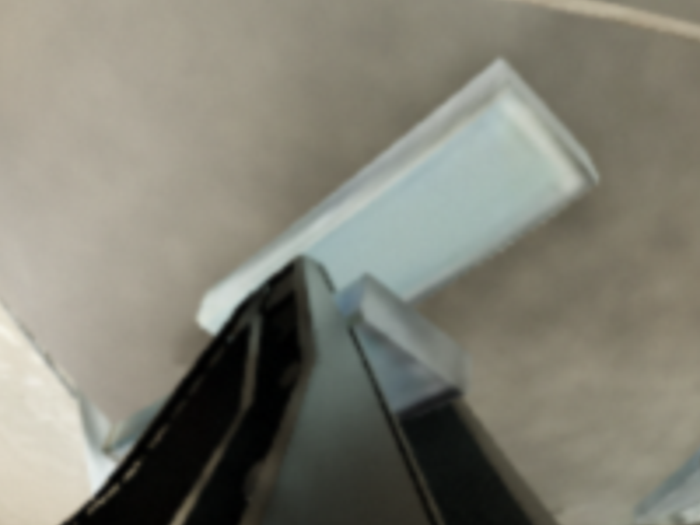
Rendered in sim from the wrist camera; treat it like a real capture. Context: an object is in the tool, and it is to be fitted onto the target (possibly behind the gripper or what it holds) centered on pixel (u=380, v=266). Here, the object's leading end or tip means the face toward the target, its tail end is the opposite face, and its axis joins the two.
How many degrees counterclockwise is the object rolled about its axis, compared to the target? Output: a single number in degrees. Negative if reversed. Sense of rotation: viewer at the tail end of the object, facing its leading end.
1.1

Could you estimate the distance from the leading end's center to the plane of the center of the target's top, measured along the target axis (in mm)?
9.8 mm

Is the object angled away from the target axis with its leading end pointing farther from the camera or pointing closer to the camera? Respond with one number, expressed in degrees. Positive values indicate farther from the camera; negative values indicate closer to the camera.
-0.7

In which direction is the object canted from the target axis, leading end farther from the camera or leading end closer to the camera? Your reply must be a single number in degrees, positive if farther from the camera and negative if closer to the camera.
-0.7

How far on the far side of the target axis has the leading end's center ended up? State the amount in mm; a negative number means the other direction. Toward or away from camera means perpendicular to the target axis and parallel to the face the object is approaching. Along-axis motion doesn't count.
21.3

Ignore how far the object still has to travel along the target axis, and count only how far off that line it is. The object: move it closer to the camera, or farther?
Closer

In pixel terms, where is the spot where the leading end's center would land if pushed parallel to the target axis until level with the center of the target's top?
[270, 351]
